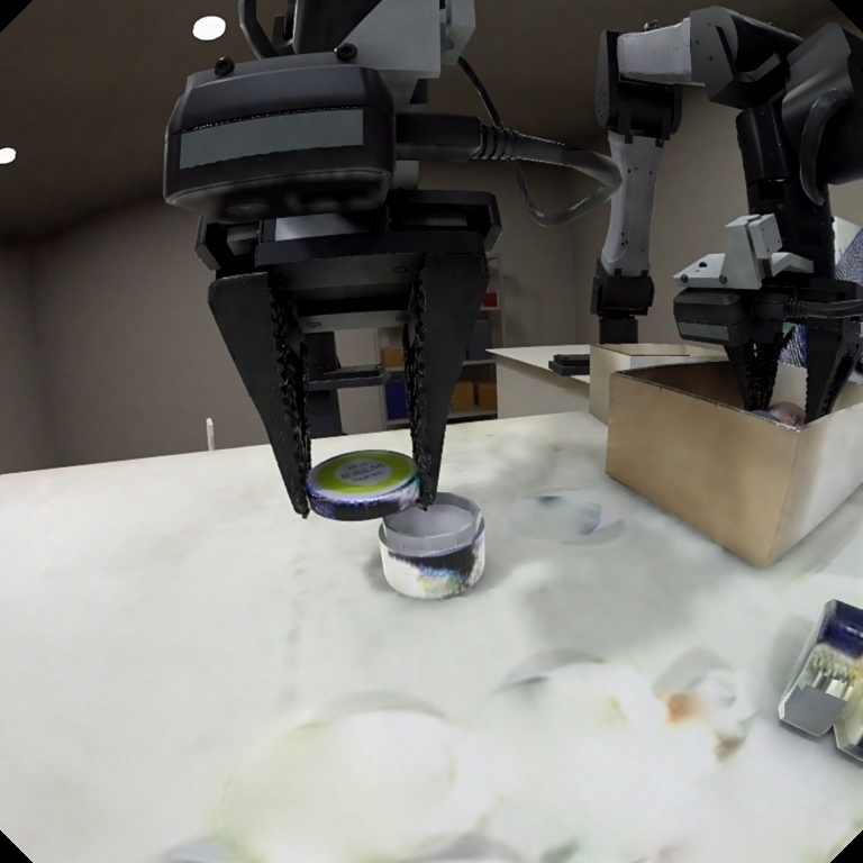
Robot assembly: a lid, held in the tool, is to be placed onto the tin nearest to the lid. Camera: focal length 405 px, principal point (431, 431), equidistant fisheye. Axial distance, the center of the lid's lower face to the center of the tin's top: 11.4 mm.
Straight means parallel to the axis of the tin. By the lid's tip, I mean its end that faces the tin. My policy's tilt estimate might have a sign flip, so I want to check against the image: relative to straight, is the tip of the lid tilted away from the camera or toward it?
The tip is tilted away from the camera.

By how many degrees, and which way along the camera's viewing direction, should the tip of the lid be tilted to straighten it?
4° toward the camera

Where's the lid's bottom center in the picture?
(364, 489)

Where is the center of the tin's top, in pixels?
(430, 512)

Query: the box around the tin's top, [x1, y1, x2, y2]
[382, 491, 479, 538]

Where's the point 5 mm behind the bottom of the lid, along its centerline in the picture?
(362, 476)

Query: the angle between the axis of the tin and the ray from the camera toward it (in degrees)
62

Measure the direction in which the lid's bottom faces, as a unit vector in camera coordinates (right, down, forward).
[0.03, 0.94, 0.35]

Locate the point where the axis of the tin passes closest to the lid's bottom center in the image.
(428, 483)

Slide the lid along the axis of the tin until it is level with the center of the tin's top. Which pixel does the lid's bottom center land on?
(368, 518)
